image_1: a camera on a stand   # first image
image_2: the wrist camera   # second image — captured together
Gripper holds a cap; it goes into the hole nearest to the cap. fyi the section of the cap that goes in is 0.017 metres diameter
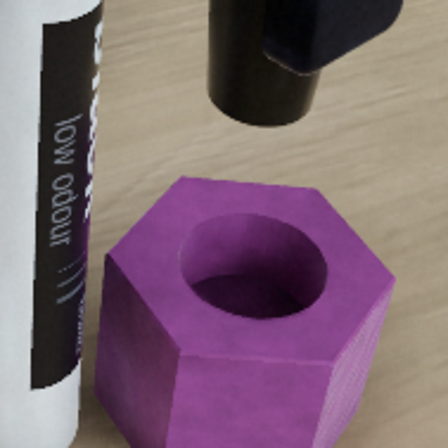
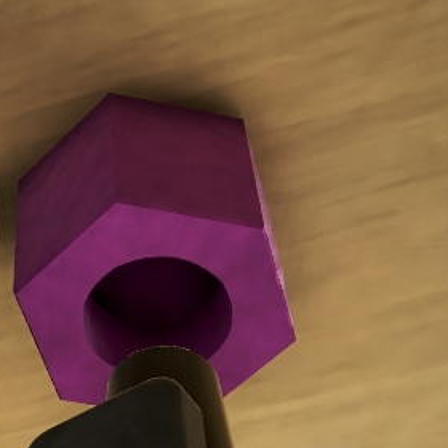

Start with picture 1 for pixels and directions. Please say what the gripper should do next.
Shift the cap 3.6 mm right and 7.0 mm to the near side. Then push it straight in.
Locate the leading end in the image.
(259, 94)
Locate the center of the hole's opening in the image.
(253, 264)
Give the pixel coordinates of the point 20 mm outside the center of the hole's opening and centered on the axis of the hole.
(273, 161)
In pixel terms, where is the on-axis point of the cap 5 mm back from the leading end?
(264, 65)
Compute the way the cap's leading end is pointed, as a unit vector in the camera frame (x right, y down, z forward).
[-0.15, 0.64, 0.76]
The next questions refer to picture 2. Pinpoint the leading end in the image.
(163, 388)
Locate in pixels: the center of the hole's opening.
(157, 318)
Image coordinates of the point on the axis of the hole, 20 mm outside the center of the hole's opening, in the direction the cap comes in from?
(164, 404)
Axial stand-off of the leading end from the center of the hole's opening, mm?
25.7 mm
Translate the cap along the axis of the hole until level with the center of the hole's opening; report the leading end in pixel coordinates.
(153, 276)
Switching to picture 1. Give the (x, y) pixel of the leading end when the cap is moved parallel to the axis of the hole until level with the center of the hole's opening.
(236, 229)
